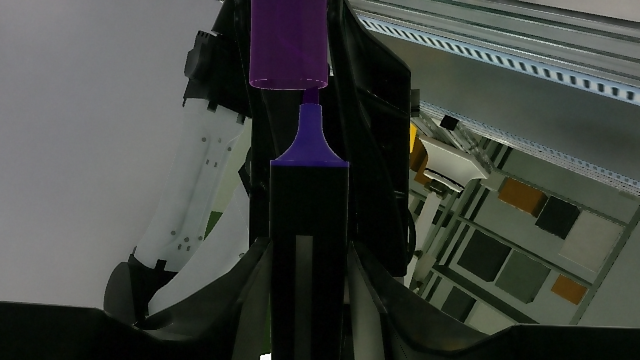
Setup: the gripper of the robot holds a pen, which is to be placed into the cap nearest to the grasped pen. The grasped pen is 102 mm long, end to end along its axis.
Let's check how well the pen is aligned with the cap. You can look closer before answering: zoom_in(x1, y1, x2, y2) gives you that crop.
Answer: zoom_in(190, 0, 430, 240)
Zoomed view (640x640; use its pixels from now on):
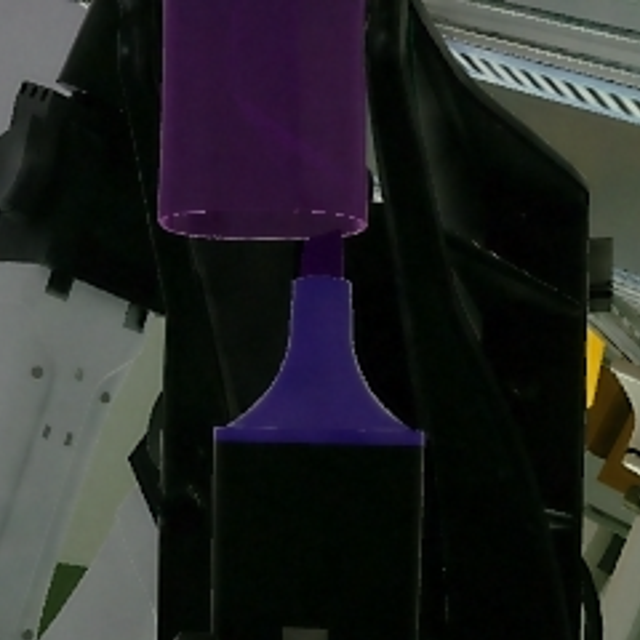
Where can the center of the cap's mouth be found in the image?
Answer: (262, 225)
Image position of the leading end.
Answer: (324, 229)
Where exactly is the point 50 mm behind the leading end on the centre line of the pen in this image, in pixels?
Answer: (315, 612)
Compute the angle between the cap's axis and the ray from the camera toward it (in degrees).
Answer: 77 degrees
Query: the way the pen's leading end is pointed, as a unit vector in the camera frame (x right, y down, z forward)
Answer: [0.02, -1.00, -0.04]
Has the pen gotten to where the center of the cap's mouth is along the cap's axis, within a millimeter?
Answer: yes
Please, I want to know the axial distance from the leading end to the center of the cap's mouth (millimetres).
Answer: 0.3 mm
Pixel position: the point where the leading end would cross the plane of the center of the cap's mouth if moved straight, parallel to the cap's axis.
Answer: (324, 227)
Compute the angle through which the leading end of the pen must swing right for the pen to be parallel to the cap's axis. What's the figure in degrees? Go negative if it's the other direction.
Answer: 0
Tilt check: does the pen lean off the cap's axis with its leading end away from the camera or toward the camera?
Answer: toward
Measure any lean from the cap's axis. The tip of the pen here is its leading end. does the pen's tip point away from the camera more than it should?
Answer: no
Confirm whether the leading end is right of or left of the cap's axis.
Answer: right
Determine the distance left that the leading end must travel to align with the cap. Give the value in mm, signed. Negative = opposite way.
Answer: +7.9
